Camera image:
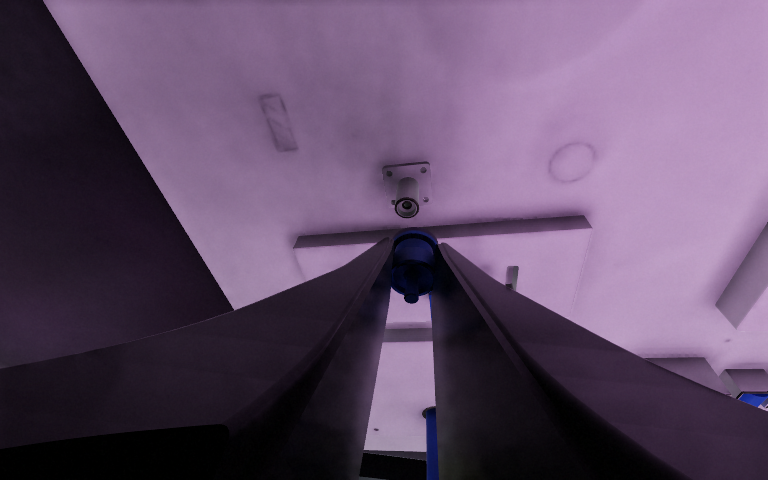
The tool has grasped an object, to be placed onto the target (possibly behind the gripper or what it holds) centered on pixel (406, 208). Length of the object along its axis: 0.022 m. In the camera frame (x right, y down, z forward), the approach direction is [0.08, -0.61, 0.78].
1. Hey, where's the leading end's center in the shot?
(414, 245)
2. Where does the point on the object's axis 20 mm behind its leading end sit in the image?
(411, 293)
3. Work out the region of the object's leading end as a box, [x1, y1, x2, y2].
[390, 225, 438, 264]
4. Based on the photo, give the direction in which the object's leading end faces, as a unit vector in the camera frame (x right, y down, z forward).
[0.10, -0.59, 0.80]
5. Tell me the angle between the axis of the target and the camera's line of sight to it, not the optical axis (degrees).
33°
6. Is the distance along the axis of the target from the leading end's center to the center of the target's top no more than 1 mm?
no
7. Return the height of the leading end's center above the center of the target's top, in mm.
18 mm
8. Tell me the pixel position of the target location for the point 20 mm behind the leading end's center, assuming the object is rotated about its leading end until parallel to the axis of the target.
(413, 294)
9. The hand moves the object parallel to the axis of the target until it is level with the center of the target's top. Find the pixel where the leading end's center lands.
(414, 213)
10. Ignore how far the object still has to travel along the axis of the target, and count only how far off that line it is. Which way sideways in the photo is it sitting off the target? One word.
right
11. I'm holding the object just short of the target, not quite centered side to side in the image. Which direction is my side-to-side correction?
Leftward.
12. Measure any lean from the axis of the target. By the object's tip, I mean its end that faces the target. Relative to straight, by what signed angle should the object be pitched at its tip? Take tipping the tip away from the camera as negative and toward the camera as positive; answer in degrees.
+2°
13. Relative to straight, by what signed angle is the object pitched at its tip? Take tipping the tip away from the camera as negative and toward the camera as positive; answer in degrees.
-2°
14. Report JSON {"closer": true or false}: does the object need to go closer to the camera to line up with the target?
{"closer": true}
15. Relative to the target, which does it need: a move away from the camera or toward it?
toward
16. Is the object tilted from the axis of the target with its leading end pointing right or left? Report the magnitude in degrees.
right, 1°
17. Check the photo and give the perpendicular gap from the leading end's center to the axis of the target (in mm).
3 mm
